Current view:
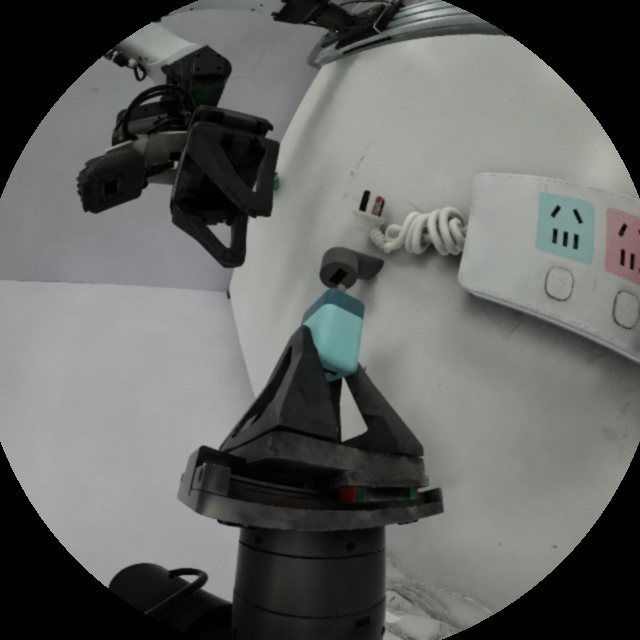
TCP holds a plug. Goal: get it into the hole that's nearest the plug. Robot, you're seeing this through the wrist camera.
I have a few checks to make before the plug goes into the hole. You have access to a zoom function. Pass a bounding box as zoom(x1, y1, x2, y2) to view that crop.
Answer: zoom(280, 230, 420, 370)
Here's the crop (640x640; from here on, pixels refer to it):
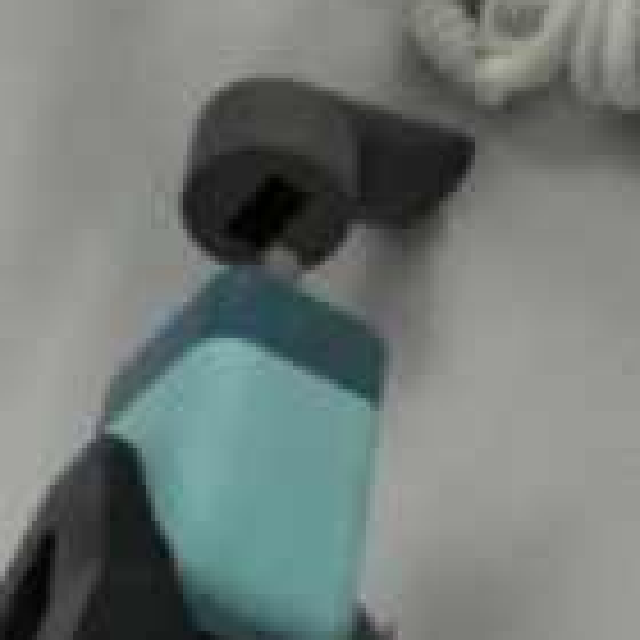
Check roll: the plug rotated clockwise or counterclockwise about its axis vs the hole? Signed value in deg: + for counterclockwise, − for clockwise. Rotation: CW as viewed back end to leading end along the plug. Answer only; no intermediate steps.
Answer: +2
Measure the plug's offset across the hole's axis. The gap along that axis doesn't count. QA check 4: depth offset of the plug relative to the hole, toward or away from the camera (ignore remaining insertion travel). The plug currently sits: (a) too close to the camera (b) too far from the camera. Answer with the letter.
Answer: a
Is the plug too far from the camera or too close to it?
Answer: Too close to the camera, by 9.8 mm.
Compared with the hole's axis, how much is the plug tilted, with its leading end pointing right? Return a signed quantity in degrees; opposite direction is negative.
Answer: +5
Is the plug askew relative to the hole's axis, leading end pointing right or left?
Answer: right
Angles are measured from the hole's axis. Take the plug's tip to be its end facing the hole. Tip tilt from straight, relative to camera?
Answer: 6° toward the camera.
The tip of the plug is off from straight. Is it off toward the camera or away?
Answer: toward
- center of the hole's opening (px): (266, 214)
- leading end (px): (261, 273)
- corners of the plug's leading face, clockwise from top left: (223, 287), (272, 241), (302, 258), (252, 302)
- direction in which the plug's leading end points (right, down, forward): [0.20, -0.83, 0.52]
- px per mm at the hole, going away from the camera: 4.4
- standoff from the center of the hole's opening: 25.0 mm
